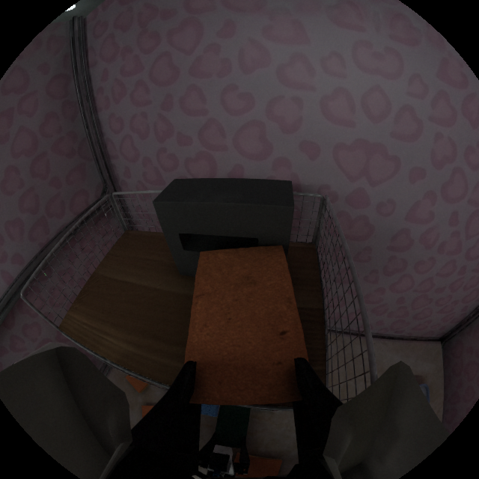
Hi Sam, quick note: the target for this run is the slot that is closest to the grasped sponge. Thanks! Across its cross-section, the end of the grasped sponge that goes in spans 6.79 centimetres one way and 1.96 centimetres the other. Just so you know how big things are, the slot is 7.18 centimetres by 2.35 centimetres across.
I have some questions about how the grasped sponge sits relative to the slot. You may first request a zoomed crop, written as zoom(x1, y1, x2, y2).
zoom(70, 180, 350, 460)
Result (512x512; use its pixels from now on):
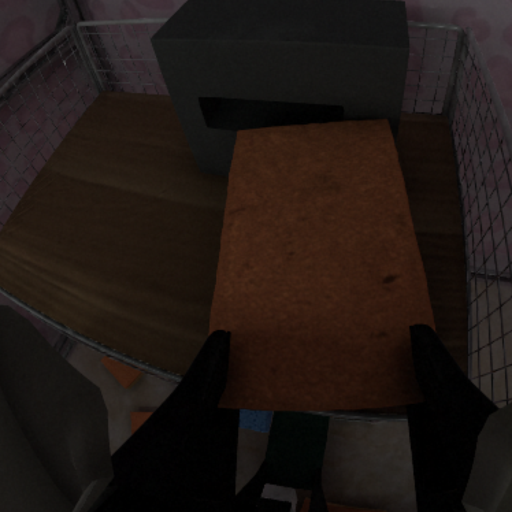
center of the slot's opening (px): (269,119)
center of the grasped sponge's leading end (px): (312,135)
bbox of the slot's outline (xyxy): [196, 94, 343, 142]
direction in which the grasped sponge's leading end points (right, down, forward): [-0.02, -0.65, 0.76]
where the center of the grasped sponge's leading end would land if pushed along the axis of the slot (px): (315,124)
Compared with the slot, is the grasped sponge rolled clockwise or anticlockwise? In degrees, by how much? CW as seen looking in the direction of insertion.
anticlockwise, 0.7°
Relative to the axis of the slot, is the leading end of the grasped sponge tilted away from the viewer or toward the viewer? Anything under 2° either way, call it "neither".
away
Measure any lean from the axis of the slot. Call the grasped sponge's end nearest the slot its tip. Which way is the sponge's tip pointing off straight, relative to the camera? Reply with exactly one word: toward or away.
away
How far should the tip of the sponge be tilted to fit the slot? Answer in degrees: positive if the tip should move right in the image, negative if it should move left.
+10.6°
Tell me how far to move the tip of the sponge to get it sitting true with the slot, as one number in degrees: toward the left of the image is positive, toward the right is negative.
-10.6°
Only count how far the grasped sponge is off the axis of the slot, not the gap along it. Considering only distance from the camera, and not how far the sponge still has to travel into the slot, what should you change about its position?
Move it farther from the camera
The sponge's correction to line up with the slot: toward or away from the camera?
Away
